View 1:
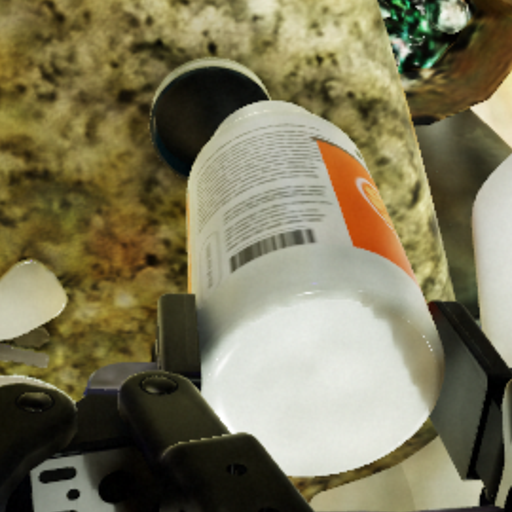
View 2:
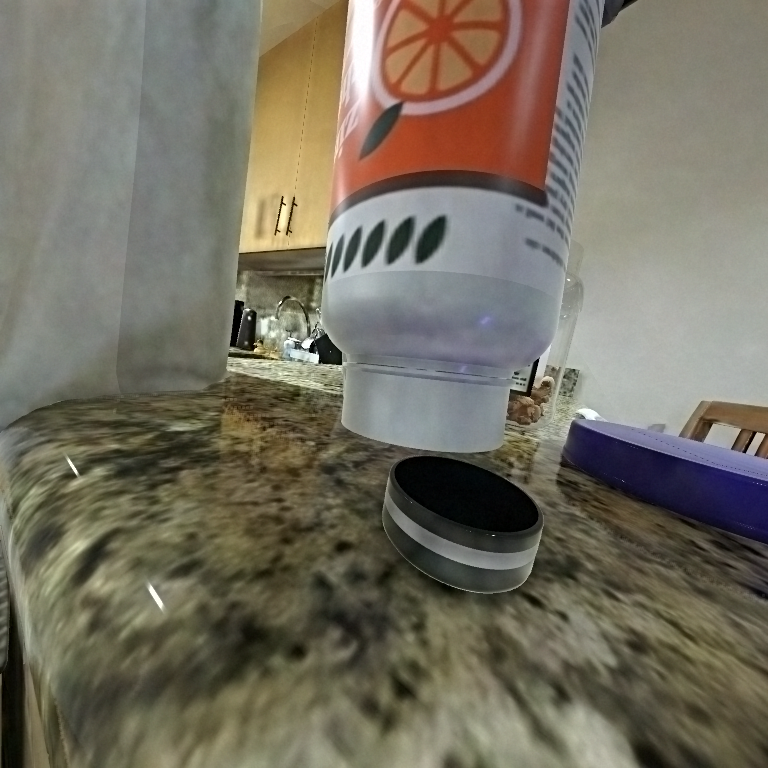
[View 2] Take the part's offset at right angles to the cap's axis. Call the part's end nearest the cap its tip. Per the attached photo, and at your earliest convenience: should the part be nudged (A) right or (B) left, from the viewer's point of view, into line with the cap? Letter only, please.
A
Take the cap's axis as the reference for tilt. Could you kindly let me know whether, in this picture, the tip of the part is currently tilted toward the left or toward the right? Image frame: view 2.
The tip is tilted toward the right.
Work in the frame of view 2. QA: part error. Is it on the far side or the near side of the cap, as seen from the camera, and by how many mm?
Near side, 11.1 mm
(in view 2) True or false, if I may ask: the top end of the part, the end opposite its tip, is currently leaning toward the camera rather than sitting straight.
False
